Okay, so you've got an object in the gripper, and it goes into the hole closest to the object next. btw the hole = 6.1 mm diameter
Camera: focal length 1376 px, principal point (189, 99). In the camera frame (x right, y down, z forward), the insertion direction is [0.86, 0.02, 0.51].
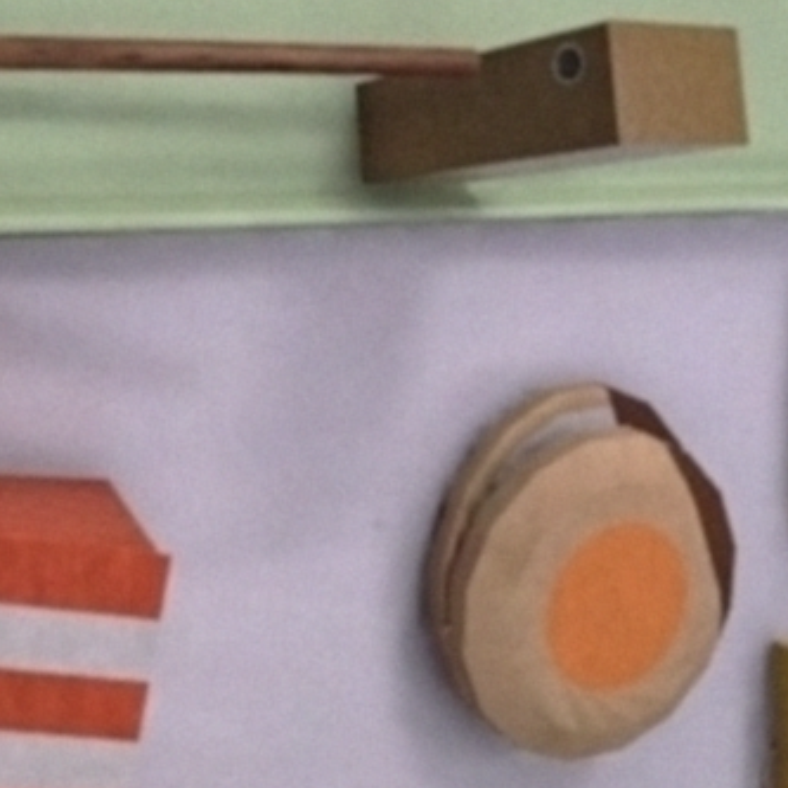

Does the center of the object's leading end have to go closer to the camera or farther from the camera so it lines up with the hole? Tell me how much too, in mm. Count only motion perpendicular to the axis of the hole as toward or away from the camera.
8.2 mm closer
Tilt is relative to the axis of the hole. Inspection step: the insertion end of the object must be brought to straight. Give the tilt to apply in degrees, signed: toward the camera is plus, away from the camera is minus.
-13°
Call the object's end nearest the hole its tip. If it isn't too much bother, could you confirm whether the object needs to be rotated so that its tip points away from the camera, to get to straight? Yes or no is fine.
Yes
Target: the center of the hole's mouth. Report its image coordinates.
(568, 63)
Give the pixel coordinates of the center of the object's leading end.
(474, 62)
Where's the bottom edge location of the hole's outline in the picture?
(567, 80)
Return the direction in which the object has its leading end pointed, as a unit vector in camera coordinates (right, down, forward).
[0.95, 0.01, 0.30]
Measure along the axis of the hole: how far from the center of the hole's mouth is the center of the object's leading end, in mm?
14.7 mm
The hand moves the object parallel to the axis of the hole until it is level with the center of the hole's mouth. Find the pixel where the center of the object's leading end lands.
(535, 64)
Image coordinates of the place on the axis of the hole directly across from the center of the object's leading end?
(507, 61)
